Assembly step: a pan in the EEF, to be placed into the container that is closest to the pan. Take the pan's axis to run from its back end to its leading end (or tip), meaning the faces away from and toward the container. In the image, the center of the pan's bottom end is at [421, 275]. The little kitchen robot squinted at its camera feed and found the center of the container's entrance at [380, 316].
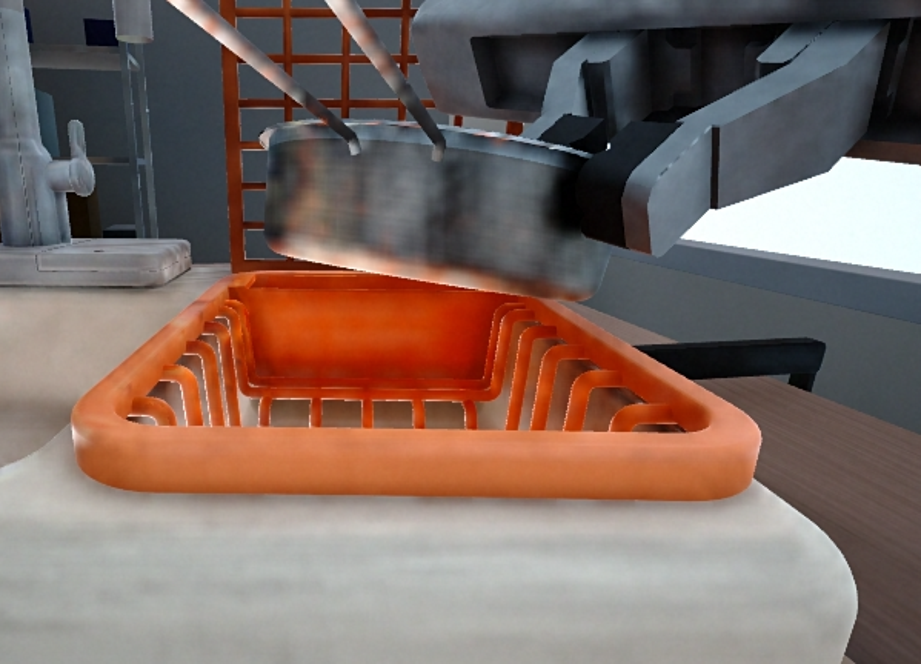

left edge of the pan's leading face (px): [271, 251]
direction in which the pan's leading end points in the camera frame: [-0.15, 0.98, 0.16]
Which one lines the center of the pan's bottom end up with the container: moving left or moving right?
left
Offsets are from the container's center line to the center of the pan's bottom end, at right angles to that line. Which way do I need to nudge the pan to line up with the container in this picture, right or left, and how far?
Left, 11.1 mm
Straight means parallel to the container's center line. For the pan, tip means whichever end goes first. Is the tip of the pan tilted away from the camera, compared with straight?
No
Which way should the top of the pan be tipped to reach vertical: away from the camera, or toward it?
toward
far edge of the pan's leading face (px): [414, 270]
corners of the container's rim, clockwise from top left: [85, 423], [239, 272], [498, 274], [746, 432]
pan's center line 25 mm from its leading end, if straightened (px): [426, 182]
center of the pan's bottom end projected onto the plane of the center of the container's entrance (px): [418, 323]
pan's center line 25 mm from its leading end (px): [437, 184]
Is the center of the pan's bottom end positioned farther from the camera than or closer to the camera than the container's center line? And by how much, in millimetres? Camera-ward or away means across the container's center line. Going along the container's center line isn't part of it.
closer, 6.2 mm
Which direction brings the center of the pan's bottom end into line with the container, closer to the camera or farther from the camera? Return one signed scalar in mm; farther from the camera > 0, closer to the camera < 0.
6.2
